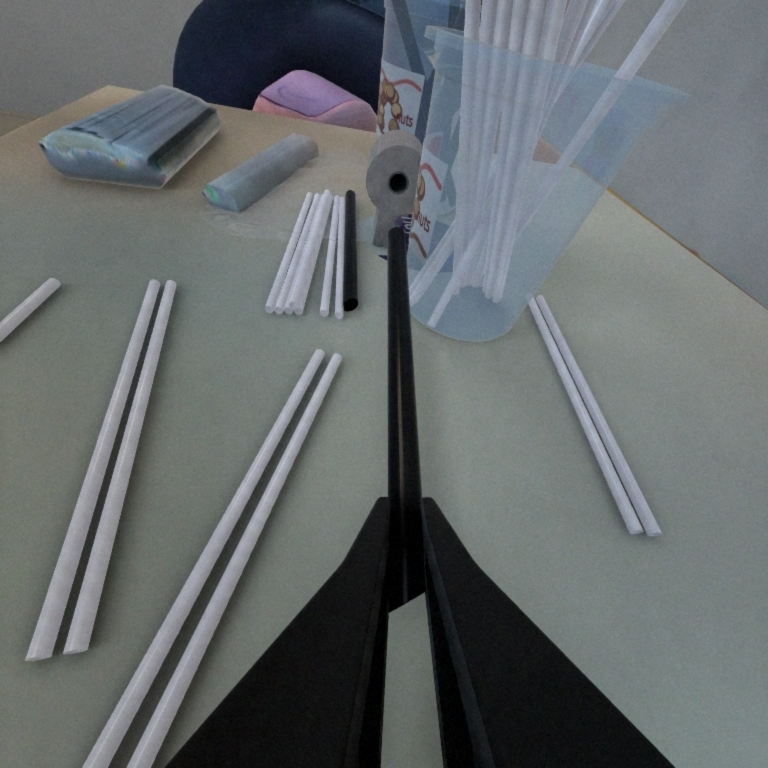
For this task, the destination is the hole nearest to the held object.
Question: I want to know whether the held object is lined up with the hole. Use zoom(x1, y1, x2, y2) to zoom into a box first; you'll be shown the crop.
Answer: zoom(340, 150, 490, 300)
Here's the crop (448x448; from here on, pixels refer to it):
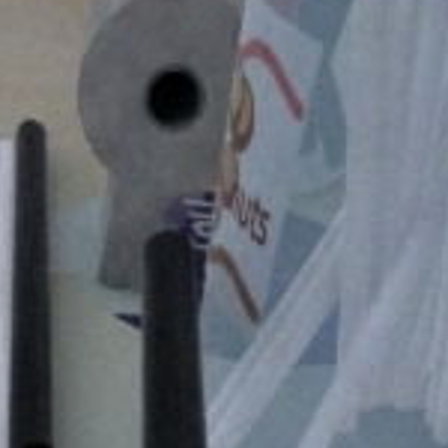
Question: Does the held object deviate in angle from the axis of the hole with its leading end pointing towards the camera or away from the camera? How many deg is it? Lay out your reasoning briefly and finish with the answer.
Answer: If it were straight, the held object would be seen about 25° from end-on
It's seen about 27° from end-on
Its rear end leans 27 - 25 = 2° away from the camera, so its leading end points towards the camera
Answer: 2° towards
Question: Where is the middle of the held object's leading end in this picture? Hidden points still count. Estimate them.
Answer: [168, 256]
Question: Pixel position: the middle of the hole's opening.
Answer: [174, 99]
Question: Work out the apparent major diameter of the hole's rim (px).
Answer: 57
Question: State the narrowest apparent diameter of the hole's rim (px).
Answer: 51
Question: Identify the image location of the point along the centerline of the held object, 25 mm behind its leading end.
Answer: [170, 319]
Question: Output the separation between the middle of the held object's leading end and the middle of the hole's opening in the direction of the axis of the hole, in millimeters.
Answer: 93.3
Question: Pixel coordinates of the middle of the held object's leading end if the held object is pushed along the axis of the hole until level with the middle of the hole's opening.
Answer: [161, 99]
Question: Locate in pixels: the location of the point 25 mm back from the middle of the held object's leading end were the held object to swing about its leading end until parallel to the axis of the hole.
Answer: [170, 314]
